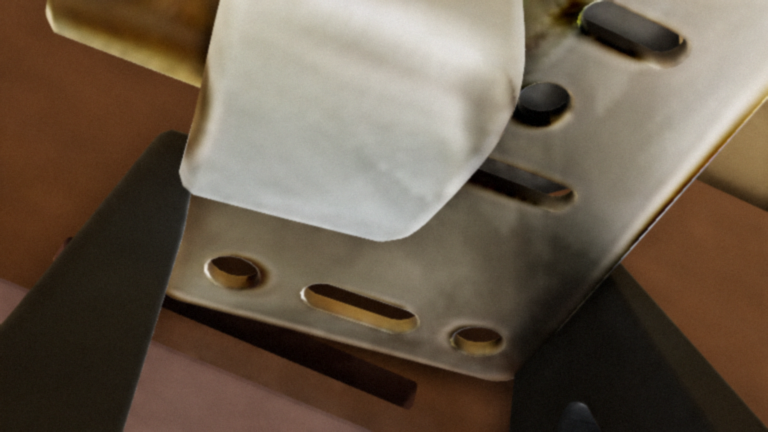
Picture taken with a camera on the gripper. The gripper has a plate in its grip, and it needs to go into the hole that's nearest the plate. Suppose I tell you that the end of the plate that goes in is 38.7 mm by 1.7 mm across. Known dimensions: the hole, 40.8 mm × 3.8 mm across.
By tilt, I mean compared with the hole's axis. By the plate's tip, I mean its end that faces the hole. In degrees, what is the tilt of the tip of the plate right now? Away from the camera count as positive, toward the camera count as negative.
+2°

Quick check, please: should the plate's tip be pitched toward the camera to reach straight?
Yes

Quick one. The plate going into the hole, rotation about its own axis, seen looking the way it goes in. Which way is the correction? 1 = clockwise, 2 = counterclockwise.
1

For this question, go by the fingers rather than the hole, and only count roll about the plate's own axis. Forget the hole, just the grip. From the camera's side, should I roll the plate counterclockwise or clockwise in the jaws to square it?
counterclockwise

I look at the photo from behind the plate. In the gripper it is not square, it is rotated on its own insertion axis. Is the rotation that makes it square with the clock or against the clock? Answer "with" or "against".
against

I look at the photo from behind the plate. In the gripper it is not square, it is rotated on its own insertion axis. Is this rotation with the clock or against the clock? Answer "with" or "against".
with

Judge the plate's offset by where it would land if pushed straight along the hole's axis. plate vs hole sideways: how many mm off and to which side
9.3 mm, right

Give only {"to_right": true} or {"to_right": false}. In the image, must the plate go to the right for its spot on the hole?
{"to_right": false}
